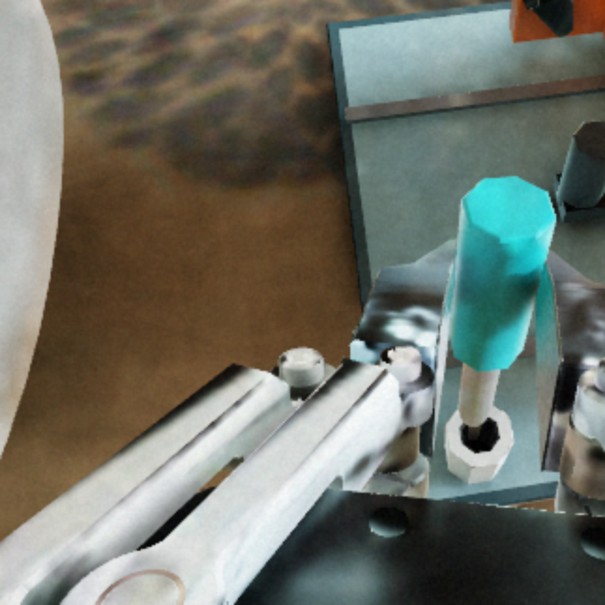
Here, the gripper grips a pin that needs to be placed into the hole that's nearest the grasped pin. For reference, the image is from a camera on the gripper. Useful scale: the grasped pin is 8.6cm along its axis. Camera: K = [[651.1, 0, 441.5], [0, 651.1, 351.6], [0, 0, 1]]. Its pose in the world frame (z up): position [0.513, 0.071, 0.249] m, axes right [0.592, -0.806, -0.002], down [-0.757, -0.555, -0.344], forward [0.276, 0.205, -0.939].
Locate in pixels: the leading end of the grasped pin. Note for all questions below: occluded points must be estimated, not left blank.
(472, 419)
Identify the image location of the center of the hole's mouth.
(479, 433)
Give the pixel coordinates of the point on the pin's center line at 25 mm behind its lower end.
(480, 375)
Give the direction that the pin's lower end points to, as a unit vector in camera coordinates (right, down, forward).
[-0.04, 0.55, 0.83]
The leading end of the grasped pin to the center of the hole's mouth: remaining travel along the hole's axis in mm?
Unclear when looking along the axis: probably 15 to 38 mm. A side view would settle it.
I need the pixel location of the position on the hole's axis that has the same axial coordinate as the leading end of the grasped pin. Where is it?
(484, 412)
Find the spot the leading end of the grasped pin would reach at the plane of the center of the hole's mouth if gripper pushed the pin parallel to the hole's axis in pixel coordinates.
(469, 439)
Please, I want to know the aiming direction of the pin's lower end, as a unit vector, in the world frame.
[-0.21, -0.10, -0.97]
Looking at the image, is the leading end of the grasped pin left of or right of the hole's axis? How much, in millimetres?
4 mm left
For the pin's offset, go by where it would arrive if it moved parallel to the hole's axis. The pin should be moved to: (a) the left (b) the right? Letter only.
b
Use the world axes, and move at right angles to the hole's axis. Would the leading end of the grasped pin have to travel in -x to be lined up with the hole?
No
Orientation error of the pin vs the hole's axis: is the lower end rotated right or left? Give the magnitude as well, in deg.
2 degrees left
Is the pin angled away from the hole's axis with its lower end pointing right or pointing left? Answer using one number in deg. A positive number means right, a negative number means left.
-2
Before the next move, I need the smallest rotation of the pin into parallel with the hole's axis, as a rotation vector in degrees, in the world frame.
[6, -12, 0]
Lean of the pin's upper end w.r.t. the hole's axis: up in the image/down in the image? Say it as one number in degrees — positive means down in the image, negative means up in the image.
-14
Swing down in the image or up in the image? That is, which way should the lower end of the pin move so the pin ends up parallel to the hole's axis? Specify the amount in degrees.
14 degrees up
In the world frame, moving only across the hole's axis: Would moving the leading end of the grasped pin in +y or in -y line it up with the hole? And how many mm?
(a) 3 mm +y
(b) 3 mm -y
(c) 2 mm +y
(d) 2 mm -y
d
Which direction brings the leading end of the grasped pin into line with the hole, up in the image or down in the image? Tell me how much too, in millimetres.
2 mm up
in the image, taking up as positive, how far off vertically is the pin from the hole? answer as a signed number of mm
-2 mm
